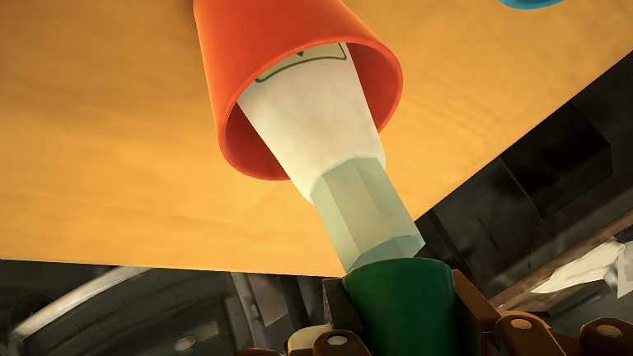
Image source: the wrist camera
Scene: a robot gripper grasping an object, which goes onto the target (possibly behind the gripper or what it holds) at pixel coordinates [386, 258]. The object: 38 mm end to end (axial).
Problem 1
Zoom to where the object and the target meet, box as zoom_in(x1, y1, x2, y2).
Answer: zoom_in(290, 136, 510, 356)
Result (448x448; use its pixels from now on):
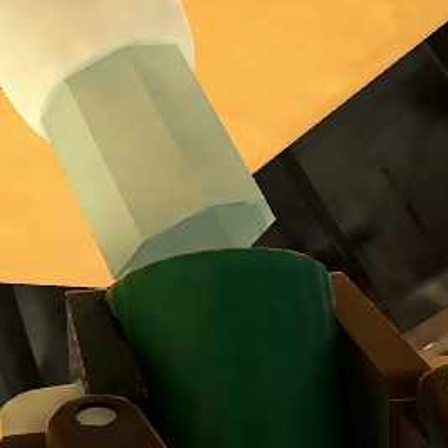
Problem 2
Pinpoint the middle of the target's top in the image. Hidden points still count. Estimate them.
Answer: x=196, y=249
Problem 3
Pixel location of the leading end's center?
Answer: x=215, y=281
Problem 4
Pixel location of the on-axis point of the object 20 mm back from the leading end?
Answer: x=233, y=413
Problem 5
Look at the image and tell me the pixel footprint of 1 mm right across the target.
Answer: 6.2
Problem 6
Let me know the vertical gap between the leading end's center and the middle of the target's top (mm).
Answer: 7.3 mm
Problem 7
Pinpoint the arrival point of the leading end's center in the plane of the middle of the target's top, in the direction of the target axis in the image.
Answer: x=194, y=241
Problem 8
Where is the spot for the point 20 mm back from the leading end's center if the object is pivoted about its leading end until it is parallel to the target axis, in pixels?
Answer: x=277, y=400
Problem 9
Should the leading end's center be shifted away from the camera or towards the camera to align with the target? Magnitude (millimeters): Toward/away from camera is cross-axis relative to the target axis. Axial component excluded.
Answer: Away, 3.4 mm
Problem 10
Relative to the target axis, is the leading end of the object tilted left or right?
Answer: Right
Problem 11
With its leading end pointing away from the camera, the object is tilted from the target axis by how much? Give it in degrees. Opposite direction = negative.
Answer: 0
